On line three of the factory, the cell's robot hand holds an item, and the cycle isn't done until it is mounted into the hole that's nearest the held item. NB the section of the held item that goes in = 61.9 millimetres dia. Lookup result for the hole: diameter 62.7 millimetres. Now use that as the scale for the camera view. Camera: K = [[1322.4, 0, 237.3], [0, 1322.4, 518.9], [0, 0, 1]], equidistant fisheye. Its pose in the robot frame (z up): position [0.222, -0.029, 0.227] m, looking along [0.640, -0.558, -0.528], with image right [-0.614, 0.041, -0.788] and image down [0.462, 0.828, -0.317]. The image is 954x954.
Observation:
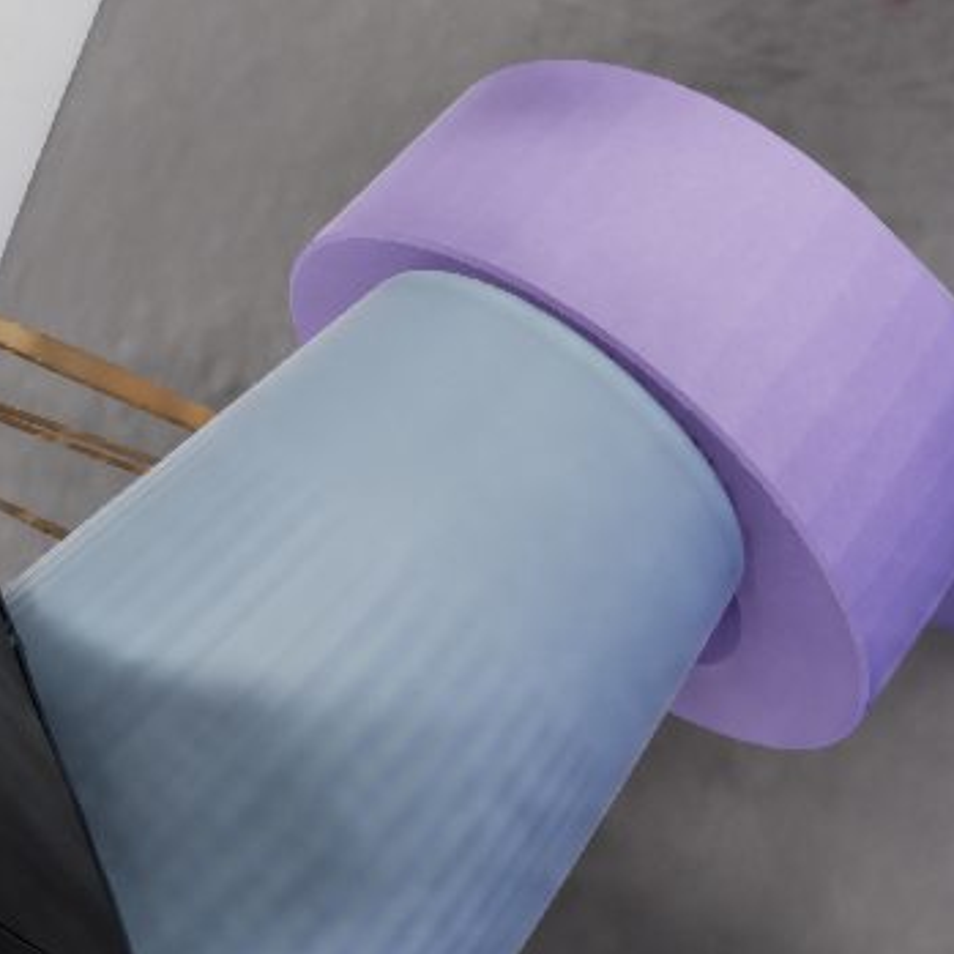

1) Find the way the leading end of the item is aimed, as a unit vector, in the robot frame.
[-0.64, -0.67, -0.39]
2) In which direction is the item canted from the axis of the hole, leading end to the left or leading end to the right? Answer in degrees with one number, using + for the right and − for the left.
-1
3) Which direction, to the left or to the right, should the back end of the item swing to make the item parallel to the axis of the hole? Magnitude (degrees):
left, 1°
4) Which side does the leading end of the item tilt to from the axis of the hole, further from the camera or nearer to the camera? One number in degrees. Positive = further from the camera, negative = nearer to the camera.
-1
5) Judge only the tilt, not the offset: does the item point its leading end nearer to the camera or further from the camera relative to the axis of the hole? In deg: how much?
nearer, 1°
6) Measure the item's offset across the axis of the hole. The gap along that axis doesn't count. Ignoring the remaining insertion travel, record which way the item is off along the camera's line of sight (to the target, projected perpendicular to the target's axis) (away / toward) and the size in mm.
Toward, 23 mm
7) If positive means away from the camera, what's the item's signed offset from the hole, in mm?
-23 mm
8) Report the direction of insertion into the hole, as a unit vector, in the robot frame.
[-0.62, -0.67, -0.41]
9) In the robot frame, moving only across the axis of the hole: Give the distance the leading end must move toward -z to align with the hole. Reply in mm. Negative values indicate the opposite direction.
+18
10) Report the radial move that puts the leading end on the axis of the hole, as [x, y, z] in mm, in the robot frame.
[15.7, -3.4, -18.3]
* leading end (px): [556, 438]
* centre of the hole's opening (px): [557, 514]
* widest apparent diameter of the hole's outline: 448 px
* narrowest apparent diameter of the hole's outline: 160 px
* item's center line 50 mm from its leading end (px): [288, 748]
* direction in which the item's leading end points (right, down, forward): [0.67, -0.73, 0.17]
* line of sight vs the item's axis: 68°
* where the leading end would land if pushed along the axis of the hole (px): [562, 431]
